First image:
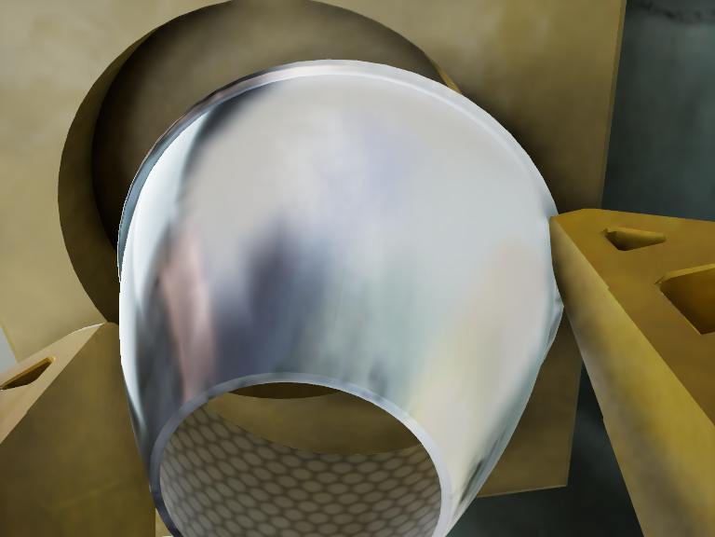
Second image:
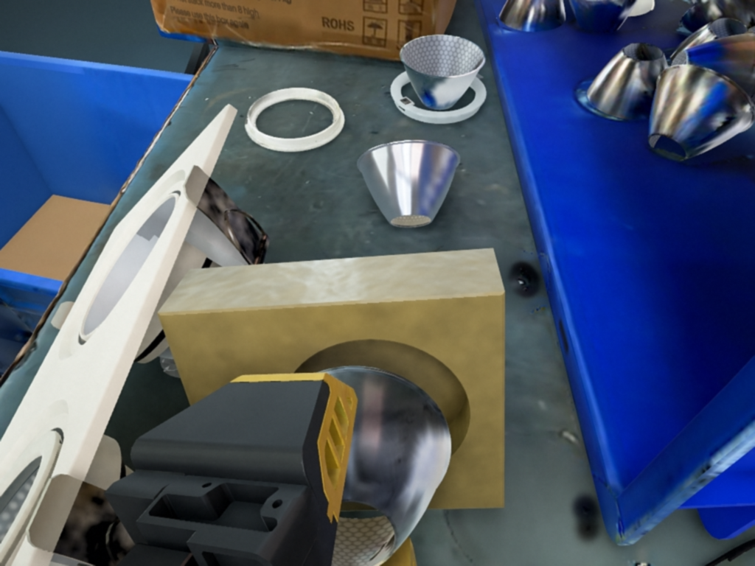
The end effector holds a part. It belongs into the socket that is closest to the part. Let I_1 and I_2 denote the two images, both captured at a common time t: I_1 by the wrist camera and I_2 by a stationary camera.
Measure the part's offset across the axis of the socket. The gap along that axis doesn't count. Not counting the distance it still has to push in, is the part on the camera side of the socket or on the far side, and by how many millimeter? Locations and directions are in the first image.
On the far side, 7 mm.
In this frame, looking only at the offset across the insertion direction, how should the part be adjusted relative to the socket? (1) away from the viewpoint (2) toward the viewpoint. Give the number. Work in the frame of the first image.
2
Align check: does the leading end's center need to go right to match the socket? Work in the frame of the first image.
no
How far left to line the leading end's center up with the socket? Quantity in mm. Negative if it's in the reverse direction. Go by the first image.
9
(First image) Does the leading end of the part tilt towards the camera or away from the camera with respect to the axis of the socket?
away
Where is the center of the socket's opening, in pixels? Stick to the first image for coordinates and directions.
[285, 232]
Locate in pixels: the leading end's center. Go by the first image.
[338, 292]
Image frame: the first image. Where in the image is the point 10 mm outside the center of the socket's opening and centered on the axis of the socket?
[284, 258]
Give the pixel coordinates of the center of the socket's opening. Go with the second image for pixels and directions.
[375, 416]
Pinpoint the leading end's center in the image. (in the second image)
[356, 448]
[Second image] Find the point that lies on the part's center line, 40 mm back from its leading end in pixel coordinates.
[350, 524]
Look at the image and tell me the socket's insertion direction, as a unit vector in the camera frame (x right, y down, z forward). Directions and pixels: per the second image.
[0.06, -0.49, 0.87]
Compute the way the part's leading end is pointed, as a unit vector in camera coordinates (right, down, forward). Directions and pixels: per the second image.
[0.01, -0.36, 0.93]
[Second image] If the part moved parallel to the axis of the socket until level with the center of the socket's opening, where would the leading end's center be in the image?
[358, 431]
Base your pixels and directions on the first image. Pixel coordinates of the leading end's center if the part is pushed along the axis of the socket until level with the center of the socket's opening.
[335, 266]
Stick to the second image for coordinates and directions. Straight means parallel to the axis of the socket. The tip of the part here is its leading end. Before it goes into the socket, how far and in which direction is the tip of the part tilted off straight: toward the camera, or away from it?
8.7° away from the camera
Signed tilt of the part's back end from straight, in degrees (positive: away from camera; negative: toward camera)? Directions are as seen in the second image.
-8.7°
